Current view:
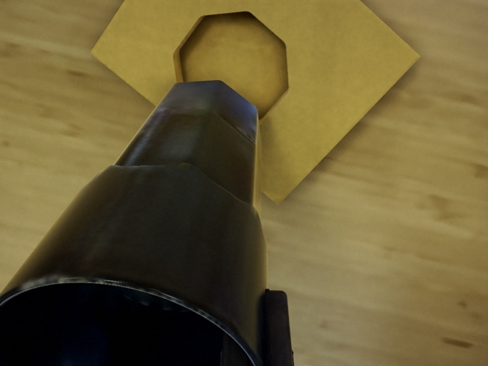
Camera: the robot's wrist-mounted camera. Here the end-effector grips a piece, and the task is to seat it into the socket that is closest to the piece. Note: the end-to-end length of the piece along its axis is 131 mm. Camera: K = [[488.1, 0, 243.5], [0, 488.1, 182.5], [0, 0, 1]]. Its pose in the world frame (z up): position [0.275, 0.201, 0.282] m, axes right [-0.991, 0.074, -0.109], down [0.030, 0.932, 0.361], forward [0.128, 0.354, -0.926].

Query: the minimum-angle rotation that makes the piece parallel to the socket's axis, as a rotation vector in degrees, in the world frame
[15, -2, 0]
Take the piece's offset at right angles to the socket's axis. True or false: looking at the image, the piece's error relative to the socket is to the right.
False
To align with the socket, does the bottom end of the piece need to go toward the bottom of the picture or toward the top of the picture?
up
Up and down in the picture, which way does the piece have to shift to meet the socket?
Up
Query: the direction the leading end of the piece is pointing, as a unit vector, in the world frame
[-0.03, -0.27, -0.96]
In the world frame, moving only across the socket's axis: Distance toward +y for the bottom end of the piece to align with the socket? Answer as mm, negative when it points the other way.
-24
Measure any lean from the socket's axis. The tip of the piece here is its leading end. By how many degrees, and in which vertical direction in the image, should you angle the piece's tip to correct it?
15.5° down
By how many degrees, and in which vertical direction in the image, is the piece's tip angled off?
15.5° up
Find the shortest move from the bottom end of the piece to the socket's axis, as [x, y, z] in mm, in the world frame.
[-11.5, -23.8, 0.0]
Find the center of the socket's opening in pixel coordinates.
(230, 72)
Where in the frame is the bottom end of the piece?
(207, 128)
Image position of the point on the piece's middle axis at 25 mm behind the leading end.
(197, 157)
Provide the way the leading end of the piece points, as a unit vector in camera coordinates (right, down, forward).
[0.11, -0.60, 0.79]
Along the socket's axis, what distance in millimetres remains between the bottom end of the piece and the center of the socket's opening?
Can't tell exactly when looking along the axis: roughly 8 to 33 mm. A look from the side would help.
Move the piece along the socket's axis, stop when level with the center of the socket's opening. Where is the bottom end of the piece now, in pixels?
(212, 121)
